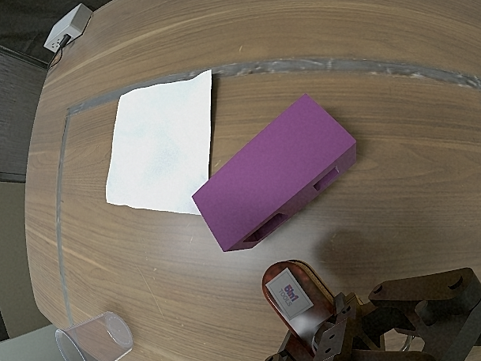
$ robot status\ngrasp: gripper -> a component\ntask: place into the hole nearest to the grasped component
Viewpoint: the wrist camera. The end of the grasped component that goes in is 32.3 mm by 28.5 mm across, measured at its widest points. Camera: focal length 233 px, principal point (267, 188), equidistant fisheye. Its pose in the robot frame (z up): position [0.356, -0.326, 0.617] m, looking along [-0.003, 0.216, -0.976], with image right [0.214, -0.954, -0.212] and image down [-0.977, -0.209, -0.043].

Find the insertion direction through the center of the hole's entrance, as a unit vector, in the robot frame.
[0.61, 0.77, -0.20]

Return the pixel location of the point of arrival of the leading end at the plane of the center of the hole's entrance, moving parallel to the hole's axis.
(254, 233)

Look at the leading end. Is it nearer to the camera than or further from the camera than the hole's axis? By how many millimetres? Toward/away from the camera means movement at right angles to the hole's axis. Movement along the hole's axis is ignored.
Can't tell exactly from this view: probably between 17 mm nearer and 3 mm nearer. A closer look or another angle would help.

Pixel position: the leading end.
(276, 265)

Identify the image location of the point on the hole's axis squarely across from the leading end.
(288, 257)

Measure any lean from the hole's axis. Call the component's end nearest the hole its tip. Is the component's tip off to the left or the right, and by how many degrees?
The left, 3°

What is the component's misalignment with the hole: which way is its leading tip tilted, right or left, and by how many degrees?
Left, 3 degrees

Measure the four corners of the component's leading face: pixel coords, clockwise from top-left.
(261, 272), (276, 260), (288, 258), (275, 268)

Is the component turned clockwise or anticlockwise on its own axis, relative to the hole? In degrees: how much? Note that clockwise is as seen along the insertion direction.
clockwise, 2 deg

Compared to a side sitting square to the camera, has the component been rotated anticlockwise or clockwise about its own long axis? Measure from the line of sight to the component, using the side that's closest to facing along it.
anticlockwise

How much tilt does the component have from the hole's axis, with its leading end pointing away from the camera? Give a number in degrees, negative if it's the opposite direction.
4

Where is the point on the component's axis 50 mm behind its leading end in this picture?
(321, 321)

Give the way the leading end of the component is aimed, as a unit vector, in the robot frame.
[0.55, 0.80, -0.25]

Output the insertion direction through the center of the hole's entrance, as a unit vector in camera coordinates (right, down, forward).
[-0.56, -0.75, 0.36]

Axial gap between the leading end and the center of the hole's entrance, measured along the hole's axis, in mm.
27 mm

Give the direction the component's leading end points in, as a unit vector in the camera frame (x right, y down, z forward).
[-0.60, -0.69, 0.41]

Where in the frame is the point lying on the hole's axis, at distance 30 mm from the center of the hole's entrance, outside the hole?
(290, 260)

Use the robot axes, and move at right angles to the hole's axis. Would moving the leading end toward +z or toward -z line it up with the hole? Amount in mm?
Hard to tell from this view: probably between 19 mm -z and 9 mm -z. I'd look again from closer, or from another side.

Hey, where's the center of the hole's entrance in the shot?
(267, 228)

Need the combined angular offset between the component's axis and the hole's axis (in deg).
5 deg
